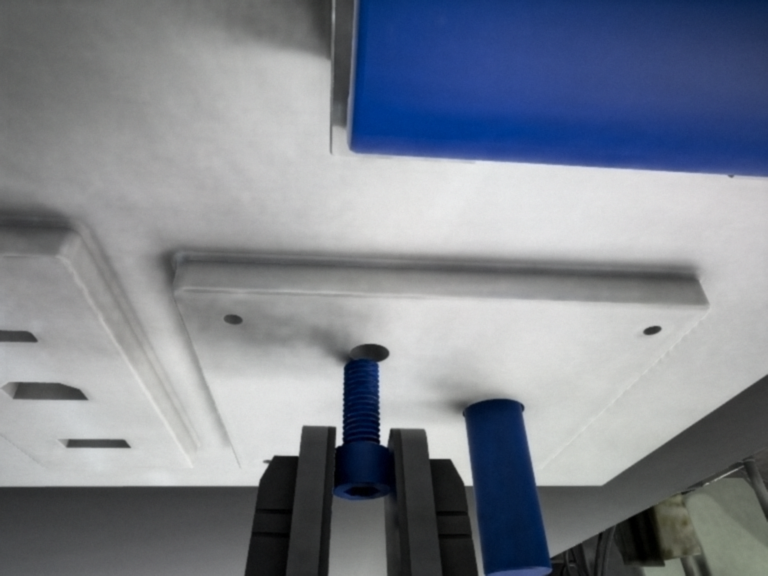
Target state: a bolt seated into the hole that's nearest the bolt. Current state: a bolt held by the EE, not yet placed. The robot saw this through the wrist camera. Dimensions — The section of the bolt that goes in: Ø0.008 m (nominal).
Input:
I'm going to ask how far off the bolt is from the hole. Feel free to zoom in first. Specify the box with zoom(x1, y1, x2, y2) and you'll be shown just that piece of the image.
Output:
zoom(260, 300, 480, 520)
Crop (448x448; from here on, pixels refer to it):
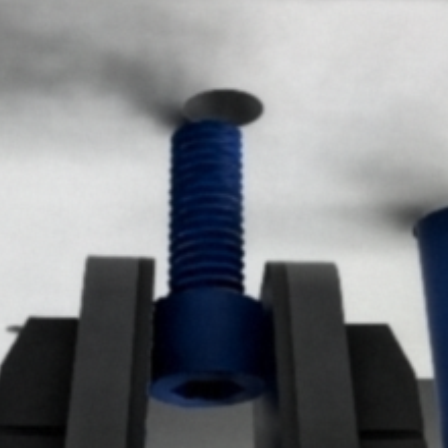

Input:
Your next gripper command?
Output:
Shift the bolt 1.9 mm to the right and 2.9 mm toward the viewer. Then slide it straight in.

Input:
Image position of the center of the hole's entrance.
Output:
(222, 110)

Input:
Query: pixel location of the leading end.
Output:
(206, 135)

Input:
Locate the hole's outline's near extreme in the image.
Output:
(223, 90)

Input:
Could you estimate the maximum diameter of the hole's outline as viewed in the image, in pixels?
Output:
79 px

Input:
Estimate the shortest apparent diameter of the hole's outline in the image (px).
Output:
38 px

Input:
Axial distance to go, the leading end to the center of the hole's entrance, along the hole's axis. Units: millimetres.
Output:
1.6 mm

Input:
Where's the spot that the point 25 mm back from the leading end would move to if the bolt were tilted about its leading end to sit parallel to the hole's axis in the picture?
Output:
(207, 358)

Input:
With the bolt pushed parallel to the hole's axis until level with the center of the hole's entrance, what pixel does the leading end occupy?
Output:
(206, 123)

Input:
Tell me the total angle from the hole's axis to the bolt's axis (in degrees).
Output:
1 degree
